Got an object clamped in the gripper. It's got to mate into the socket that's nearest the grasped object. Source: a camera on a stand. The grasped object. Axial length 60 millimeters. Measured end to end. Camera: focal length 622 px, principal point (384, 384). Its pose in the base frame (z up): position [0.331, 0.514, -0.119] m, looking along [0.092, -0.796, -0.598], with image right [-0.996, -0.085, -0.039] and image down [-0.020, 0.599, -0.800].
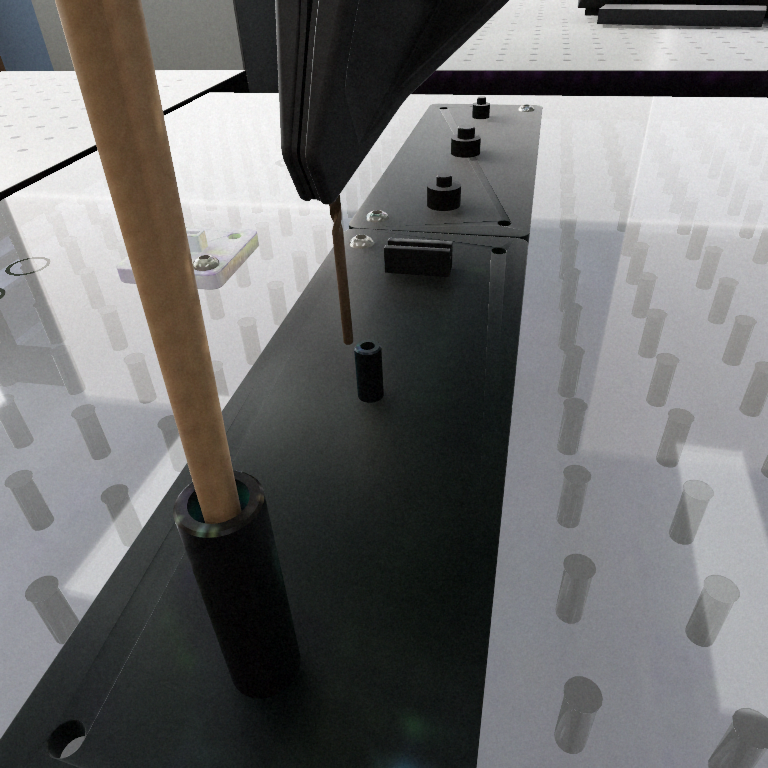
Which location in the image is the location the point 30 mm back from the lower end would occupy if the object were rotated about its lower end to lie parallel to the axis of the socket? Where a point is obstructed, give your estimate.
(337, 216)

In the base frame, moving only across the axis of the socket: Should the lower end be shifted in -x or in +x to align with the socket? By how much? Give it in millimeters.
-x, 4.0 mm

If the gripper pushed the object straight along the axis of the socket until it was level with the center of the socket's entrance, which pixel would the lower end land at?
(349, 351)

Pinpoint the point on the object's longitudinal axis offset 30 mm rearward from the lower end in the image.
(337, 225)

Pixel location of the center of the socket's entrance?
(367, 345)

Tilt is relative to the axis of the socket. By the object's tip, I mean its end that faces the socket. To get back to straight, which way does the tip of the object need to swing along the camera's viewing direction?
Toward the camera

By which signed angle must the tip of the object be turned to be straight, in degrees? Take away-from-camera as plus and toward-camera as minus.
-7°

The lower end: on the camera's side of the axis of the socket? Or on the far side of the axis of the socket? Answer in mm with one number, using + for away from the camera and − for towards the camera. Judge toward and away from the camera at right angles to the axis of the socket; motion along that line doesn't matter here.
-1.7

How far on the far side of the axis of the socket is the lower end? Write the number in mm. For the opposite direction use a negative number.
-1.7

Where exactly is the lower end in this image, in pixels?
(348, 342)

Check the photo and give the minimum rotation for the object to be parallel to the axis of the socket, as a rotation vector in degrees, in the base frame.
[7, 1, 0]

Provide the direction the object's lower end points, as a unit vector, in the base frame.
[0.01, -0.12, -0.99]

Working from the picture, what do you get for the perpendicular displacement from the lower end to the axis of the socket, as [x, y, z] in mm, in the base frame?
[-4.0, -2.4, 0.0]

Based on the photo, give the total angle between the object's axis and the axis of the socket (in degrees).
7 deg
